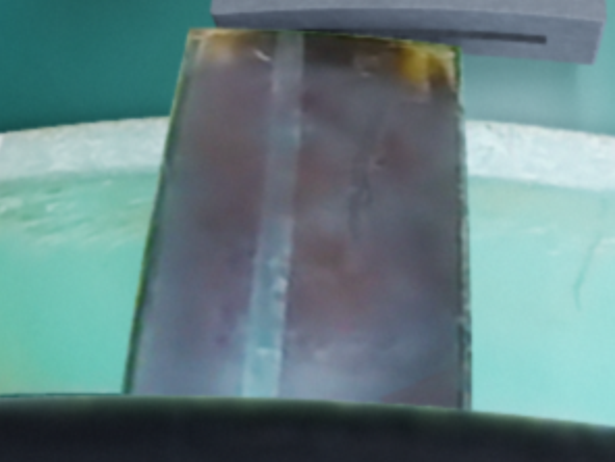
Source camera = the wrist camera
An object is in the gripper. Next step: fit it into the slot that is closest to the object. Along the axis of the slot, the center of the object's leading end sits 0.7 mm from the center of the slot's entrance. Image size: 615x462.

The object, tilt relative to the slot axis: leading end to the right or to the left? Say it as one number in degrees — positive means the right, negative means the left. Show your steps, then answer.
Leading end at [325, 36]
50 mm back along its center line: [314, 164]
If it were straight, that would be at [314, 197]
The difference has a component of 0.9 px to the right
At about 4.26 px/mm, that's 0.9 / 4.26 = 0.2 mm
Its tail end leans asin(0.2 / 50) = 0° that way
Final answer: 0
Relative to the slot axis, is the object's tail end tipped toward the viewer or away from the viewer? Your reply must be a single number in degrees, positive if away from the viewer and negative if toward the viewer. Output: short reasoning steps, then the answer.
If it were straight, the object would be seen about 56° from end-on
It's seen about 39° from end-on
Its tail end leans 56 - 39 = 17° toward the viewer, so its leading end points away from the viewer
Final answer: -17
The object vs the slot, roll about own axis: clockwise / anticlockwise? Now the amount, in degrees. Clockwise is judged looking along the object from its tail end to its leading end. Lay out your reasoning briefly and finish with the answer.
Across its leading end, its midline runs from [190, 31] to [460, 50]
Matched to the slot, that would run from [193, 47] to [462, 34]
So it's rolled about 10° clockwise
Final answer: Clockwise, 10 degrees
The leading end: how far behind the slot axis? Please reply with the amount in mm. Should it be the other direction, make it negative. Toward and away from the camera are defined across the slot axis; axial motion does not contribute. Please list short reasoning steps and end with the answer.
Leading end at [325, 36], slot at [406, 32]
Gap along the axis ≈ 0.7 mm
Pushed straight in, it lands at [325, 34]
Its miss has a component of 6.3 px away from the viewer
Scale that way ≈ 2.02 px/mm
Offset = 6.3 / 2.02 = 3.1 mm
Final answer: 3.1
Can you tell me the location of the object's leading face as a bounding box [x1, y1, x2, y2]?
[189, 27, 461, 54]
